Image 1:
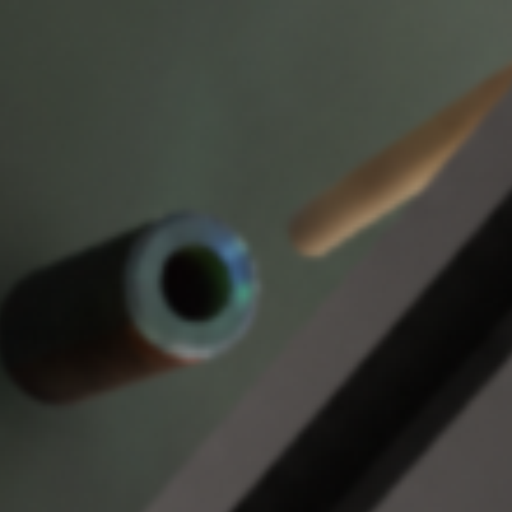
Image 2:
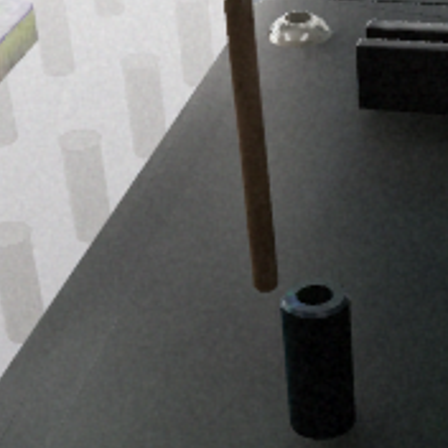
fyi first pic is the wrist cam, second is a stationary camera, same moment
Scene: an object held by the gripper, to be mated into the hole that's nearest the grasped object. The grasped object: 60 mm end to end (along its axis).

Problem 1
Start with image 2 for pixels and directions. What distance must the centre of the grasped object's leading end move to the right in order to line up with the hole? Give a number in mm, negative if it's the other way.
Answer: 4.3
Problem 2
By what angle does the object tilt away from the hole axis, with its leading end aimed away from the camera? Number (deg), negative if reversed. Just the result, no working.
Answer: 7
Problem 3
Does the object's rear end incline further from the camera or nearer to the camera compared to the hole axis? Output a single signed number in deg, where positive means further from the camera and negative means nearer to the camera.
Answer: -7
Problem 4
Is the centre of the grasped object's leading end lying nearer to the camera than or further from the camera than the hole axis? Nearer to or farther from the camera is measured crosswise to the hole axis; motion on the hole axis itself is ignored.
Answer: Nearer
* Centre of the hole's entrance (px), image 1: (195, 283)
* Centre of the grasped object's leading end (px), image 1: (307, 232)
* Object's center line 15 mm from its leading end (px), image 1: (466, 126)
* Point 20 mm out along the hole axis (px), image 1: (407, 201)
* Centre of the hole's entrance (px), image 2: (314, 295)
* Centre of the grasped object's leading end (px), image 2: (266, 285)
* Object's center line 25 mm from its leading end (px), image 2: (242, 43)
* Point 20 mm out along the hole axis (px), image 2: (301, 97)
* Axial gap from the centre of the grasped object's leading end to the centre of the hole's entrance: 2.5 mm
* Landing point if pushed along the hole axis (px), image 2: (268, 308)
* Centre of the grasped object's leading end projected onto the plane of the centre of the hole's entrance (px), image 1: (282, 242)
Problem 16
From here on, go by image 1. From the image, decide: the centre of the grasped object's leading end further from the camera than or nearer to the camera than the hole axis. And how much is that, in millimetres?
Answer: Further, 4.7 mm
